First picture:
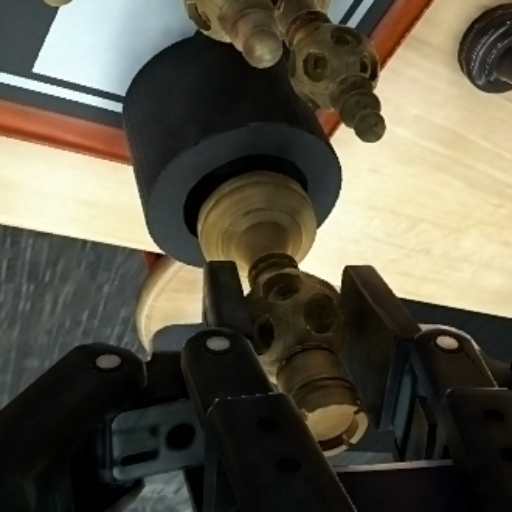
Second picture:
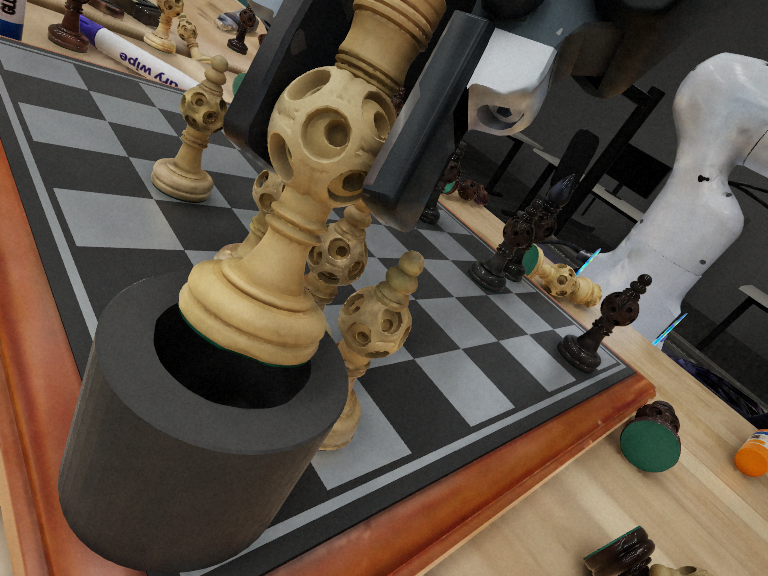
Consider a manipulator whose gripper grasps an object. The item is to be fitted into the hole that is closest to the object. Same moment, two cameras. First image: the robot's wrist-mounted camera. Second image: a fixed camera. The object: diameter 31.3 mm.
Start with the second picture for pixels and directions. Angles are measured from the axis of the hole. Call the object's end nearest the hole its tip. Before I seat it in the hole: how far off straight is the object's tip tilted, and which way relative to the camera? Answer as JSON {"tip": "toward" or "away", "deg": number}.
{"tip": "toward", "deg": 14}

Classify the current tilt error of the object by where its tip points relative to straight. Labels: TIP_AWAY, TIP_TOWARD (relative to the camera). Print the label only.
TIP_TOWARD
